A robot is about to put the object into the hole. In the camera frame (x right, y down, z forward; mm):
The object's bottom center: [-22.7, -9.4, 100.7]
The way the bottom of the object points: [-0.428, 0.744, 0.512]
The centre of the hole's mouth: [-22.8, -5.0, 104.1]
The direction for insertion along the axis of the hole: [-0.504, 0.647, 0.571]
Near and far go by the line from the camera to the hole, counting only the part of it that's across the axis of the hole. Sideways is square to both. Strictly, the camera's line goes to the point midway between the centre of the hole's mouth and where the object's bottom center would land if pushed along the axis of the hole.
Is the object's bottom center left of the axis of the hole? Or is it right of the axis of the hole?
Left

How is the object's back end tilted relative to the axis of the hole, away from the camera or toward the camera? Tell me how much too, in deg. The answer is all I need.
Away, 6°

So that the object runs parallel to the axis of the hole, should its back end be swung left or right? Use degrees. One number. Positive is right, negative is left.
6
